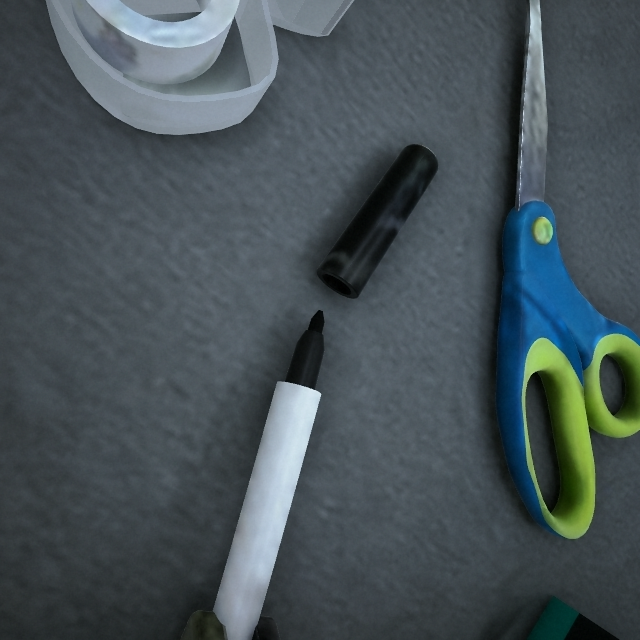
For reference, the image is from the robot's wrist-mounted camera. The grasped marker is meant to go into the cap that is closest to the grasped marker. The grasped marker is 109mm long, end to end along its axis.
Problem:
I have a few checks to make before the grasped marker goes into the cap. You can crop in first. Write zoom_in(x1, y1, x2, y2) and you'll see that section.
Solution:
zoom_in(220, 260, 390, 430)
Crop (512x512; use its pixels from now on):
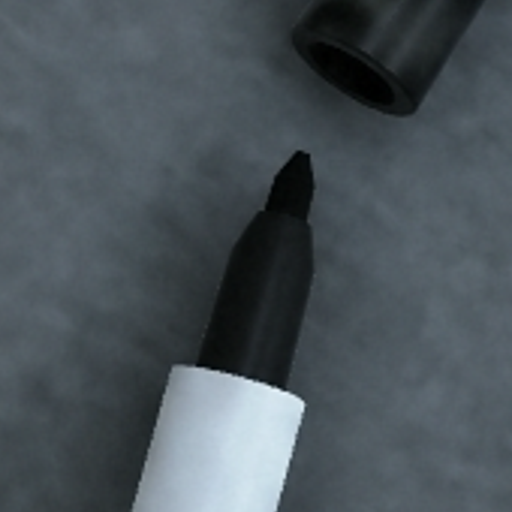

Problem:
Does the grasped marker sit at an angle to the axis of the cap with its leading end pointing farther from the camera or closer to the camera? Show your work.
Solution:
If it were straight, the grasped marker would be seen about 77° from end-on
It's seen about 72° from end-on
Its rear end leans 77 - 72 = 5° closer to the camera, so its leading end points farther from the camera
=> Farther

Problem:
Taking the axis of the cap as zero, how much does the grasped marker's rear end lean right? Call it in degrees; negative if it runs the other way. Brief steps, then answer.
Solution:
Leading end at (302, 153)
30 mm back along its center line: (217, 463)
If it were straight, that would be at (124, 422)
The difference has a component of 98.9 px right
At about 11.14 px/mm, that's 98.9 / 11.14 = 8.9 mm
Its rear end leans asin(8.9 / 30) = 17° that way, so its leading end points left
=> 17
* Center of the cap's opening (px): (351, 74)
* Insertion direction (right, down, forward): [0.54, -0.82, 0.21]
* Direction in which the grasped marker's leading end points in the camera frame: [0.25, -0.92, 0.28]

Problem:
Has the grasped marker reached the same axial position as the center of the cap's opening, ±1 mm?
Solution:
No
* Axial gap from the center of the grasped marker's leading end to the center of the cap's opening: 9.7 mm
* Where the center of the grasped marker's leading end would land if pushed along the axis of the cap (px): (357, 71)
